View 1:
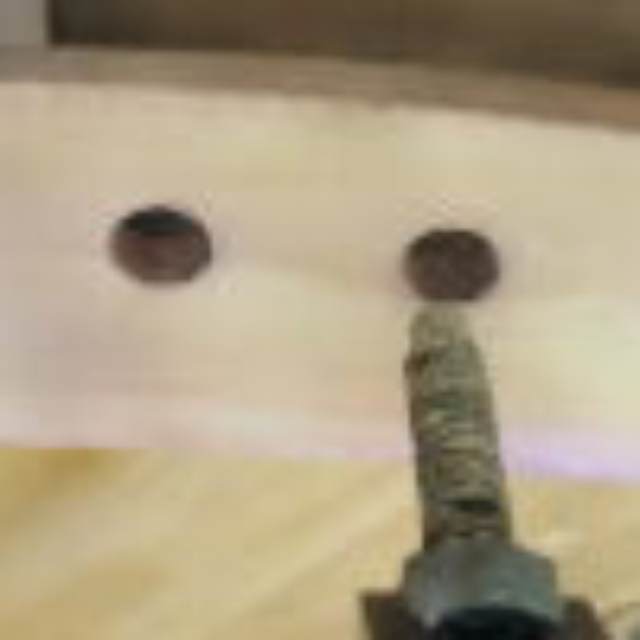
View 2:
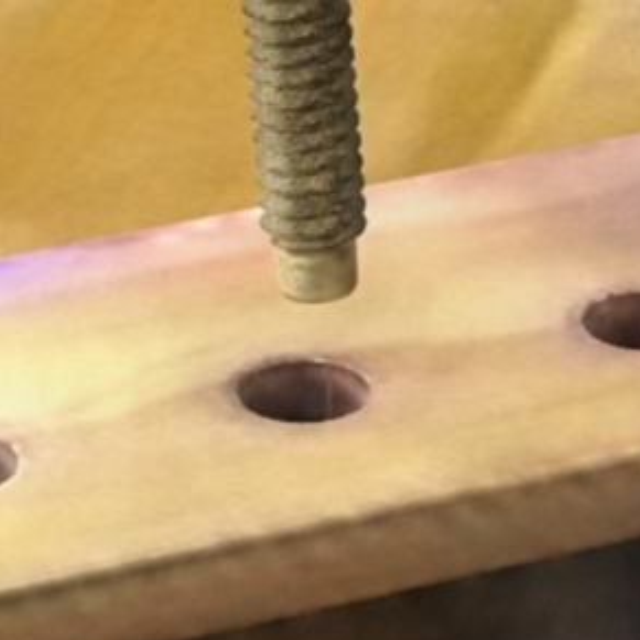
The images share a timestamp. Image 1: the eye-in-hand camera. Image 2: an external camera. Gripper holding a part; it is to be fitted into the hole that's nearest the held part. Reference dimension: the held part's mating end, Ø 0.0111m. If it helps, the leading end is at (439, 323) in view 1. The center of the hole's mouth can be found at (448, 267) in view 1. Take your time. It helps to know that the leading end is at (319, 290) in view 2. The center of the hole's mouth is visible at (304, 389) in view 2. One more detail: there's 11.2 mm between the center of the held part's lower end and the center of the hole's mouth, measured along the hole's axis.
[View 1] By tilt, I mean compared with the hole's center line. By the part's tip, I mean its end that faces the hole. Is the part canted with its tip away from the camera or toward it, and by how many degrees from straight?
Tip toward the camera, 4.6°

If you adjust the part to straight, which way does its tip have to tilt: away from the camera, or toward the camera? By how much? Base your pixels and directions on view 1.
Away from the camera, 4.6 degrees

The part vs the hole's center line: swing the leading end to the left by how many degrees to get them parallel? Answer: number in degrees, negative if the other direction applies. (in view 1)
-1.0

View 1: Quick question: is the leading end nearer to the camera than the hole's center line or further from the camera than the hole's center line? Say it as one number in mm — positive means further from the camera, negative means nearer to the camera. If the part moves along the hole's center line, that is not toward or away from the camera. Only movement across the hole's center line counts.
0.2
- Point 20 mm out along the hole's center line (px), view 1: (461, 365)
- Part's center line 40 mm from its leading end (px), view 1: (471, 568)
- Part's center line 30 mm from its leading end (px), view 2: (298, 27)
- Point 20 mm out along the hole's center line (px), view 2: (302, 222)
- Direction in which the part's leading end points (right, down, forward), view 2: [0.08, 0.90, 0.43]
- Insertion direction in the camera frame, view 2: [0.02, 0.88, 0.48]
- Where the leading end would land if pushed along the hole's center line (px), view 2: (320, 382)
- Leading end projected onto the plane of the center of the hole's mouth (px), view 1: (433, 270)

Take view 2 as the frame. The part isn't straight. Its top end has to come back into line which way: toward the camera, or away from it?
toward

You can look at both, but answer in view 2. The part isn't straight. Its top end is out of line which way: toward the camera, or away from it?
away
